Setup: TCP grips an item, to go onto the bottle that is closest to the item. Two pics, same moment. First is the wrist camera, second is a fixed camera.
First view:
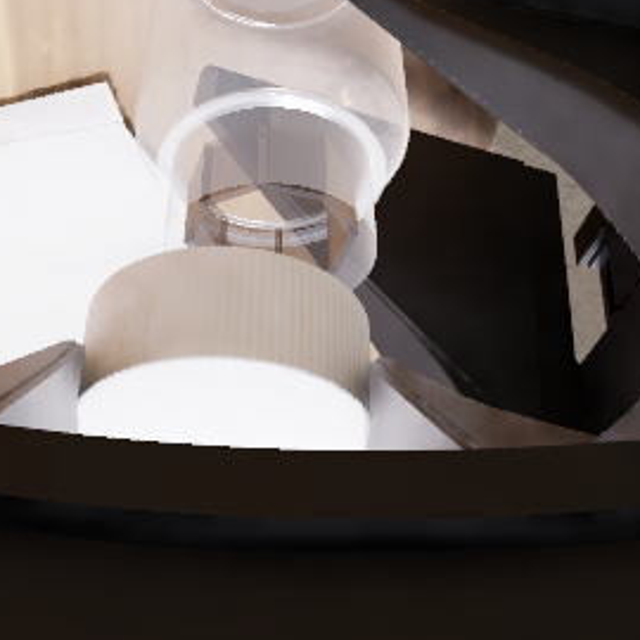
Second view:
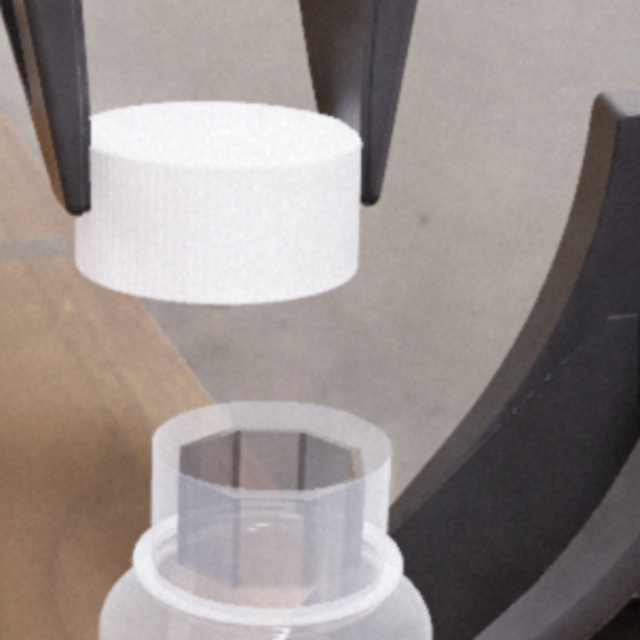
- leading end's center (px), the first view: (227, 331)
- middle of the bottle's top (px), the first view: (269, 239)
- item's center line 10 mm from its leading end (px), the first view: (224, 390)
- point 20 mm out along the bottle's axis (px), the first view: (267, 341)
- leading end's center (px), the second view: (217, 262)
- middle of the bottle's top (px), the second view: (270, 461)
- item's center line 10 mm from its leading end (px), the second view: (218, 189)
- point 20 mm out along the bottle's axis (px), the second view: (274, 318)
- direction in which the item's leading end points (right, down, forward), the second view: [-0.04, 0.94, 0.34]
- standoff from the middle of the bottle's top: 25.2 mm
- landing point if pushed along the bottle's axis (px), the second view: (214, 439)
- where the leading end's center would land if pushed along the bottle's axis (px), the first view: (234, 199)
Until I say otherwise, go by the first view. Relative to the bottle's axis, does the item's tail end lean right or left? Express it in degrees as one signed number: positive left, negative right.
0
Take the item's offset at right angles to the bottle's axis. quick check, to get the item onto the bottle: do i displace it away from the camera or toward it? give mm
away from the camera, 9.1 mm
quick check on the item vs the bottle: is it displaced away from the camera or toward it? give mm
toward the camera, 9.1 mm
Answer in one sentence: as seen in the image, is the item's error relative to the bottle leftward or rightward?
Its error is leftward.
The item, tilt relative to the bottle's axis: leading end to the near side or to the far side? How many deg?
0 deg
